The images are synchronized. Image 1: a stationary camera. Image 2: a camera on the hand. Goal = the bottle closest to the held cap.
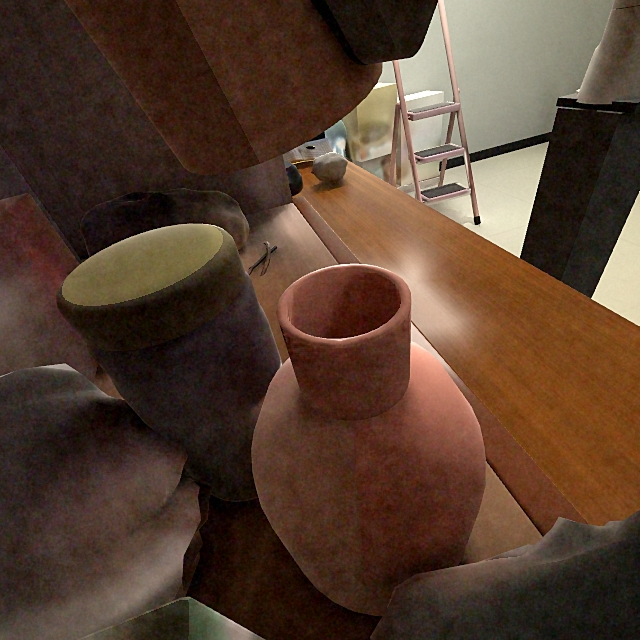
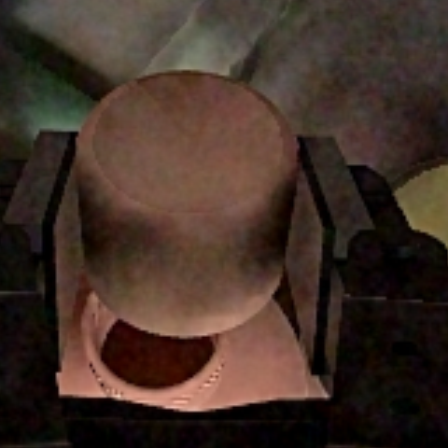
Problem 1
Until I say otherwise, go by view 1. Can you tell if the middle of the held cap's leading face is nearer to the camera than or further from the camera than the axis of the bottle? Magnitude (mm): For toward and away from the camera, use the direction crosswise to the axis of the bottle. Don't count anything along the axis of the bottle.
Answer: further, 2 mm

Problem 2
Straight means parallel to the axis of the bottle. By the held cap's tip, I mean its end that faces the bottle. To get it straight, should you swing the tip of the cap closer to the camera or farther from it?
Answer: closer

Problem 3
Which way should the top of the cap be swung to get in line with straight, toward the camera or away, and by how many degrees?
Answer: Away from the camera, 12°

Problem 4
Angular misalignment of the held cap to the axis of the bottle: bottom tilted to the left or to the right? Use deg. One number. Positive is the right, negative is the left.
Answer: 12

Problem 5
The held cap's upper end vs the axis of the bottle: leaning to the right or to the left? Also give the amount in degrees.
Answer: left, 12 degrees
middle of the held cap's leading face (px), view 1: [274, 107]
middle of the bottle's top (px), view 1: [342, 298]
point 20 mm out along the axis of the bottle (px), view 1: [329, 211]
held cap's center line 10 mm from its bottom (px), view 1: [240, 27]
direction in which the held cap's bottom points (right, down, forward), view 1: [0.34, 0.57, 0.75]
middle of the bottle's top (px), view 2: [155, 326]
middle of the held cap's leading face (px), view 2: [183, 251]
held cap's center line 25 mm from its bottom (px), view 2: [187, 151]
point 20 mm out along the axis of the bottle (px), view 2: [152, 297]
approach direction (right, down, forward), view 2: [-0.05, 0.55, 0.83]
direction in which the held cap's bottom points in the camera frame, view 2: [-0.06, 0.77, 0.64]
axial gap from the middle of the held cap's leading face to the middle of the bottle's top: 37 mm
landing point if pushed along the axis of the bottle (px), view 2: [182, 313]
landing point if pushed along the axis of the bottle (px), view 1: [314, 299]

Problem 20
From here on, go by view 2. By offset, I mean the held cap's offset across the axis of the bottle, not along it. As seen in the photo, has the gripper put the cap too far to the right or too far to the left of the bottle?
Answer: It has put it too far to the right.

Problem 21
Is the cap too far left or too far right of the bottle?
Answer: right

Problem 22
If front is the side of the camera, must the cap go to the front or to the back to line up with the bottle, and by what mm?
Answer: To the front, 3 mm.

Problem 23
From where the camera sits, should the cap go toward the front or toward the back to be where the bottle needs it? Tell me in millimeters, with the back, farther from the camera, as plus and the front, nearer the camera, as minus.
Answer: -3 mm
